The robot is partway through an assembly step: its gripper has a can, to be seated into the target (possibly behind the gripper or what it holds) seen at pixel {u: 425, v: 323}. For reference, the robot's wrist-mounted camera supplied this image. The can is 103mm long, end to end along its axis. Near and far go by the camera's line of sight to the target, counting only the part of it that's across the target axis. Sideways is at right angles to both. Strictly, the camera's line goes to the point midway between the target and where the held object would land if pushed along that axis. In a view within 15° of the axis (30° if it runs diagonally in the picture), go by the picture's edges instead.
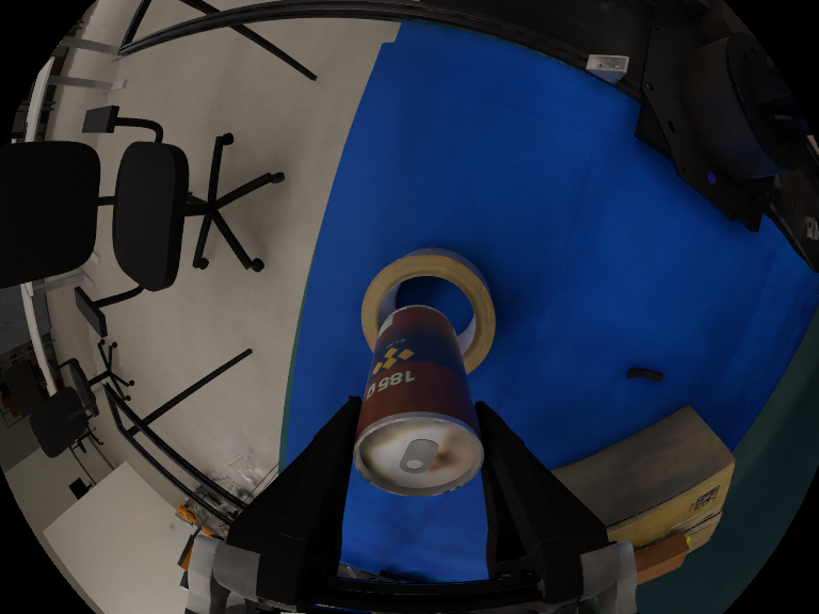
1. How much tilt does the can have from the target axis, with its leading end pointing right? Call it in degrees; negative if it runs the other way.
-12
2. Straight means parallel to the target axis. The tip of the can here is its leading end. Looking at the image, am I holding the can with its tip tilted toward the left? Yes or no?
Yes
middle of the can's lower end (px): [417, 339]
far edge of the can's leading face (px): [402, 368]
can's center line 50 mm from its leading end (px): [417, 384]
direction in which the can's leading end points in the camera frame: [0.01, -0.38, 0.93]
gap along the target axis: 34 mm
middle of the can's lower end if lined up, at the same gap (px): [417, 340]
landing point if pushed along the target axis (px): [425, 322]
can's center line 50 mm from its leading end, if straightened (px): [399, 375]
